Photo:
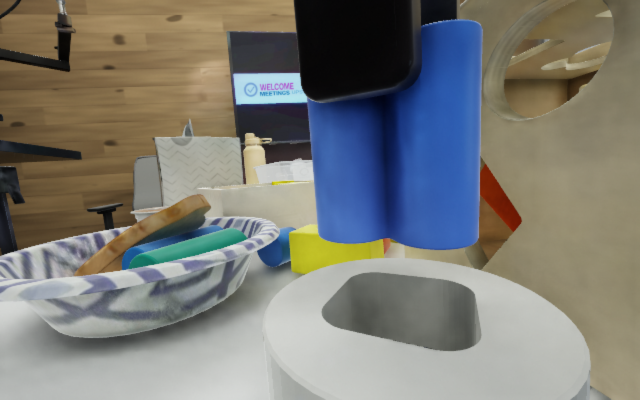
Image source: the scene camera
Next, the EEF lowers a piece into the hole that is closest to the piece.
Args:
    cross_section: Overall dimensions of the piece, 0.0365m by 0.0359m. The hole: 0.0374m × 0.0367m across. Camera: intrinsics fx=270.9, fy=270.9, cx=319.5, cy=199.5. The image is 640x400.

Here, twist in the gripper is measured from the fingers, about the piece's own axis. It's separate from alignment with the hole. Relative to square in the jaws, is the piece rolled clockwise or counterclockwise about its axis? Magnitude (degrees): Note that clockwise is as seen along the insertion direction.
Counterclockwise, 11.5 deg
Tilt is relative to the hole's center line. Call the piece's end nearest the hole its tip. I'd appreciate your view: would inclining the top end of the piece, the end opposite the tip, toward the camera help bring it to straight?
No
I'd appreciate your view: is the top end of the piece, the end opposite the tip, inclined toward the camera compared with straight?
Yes
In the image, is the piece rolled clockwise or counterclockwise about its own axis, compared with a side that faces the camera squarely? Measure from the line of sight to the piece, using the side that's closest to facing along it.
Clockwise
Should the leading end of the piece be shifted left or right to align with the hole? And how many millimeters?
Right, 0.1 mm
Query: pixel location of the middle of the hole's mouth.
x=399, y=300
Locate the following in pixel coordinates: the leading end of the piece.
x=396, y=223
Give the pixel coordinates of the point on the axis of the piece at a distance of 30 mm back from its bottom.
x=392, y=107
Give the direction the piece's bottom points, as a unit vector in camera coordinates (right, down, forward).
[0.08, 0.98, 0.18]
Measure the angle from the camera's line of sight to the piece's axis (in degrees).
74.0 deg
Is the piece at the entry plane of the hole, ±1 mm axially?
No
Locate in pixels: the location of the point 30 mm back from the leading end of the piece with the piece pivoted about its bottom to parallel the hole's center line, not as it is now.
x=391, y=109
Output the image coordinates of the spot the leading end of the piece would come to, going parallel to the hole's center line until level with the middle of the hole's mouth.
x=399, y=299
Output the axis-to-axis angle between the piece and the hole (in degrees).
4.6 deg
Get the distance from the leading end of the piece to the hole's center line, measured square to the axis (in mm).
0.5 mm
